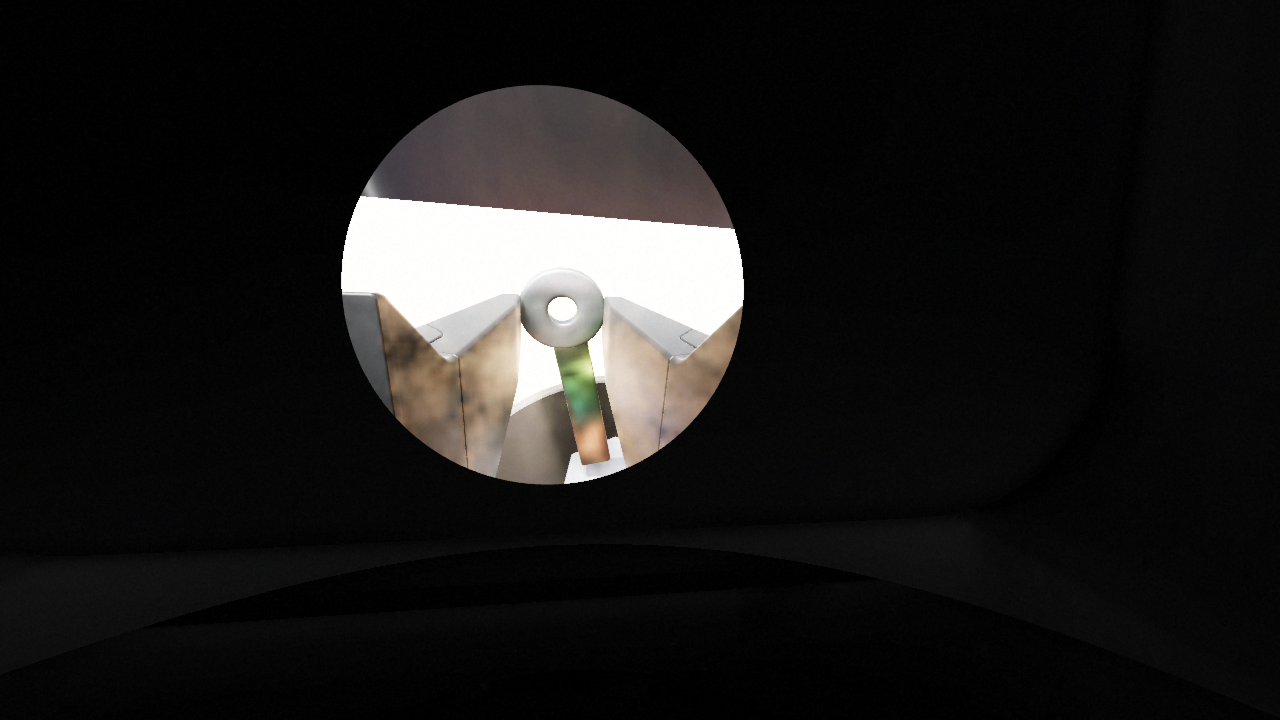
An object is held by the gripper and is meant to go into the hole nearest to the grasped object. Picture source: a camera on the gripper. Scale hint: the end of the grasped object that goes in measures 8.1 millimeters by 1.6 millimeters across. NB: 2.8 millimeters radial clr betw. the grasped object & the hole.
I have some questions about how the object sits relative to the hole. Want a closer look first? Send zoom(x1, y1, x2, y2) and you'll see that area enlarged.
zoom(520, 360, 670, 510)
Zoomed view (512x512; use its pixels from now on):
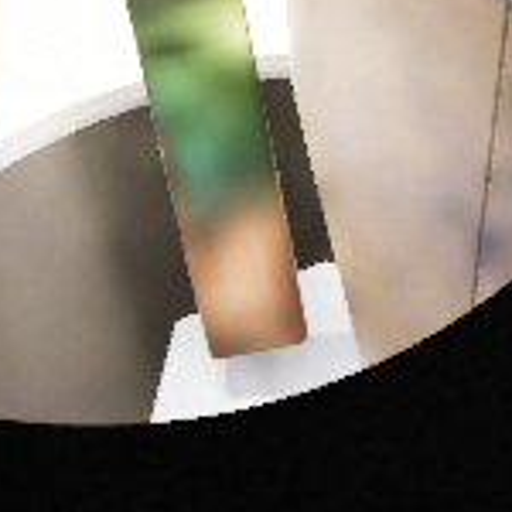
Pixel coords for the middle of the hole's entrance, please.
(311, 363)
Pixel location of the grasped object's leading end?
(260, 350)
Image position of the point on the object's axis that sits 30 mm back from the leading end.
(188, 29)
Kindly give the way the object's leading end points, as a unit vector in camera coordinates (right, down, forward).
[0.13, 0.86, 0.49]
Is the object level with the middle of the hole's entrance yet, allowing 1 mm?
yes
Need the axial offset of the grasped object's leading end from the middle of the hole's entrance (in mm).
0 mm
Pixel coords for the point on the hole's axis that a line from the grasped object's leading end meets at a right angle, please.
(310, 359)
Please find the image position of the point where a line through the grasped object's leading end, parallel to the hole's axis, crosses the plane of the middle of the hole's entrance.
(261, 355)
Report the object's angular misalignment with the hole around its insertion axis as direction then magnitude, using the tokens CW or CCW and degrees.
CCW 10
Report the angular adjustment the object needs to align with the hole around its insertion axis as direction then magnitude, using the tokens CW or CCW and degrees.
CW 10
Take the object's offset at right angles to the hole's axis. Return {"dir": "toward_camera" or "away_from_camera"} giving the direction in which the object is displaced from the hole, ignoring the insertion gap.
{"dir": "away_from_camera"}
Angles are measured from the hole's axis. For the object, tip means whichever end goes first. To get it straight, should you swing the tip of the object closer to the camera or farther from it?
closer
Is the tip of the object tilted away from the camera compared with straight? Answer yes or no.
yes
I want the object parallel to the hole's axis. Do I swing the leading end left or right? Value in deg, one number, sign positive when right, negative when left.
-1
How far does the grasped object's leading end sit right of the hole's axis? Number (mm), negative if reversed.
-4
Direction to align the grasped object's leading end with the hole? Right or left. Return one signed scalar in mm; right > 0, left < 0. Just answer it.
4
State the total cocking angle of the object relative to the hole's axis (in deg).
3 deg
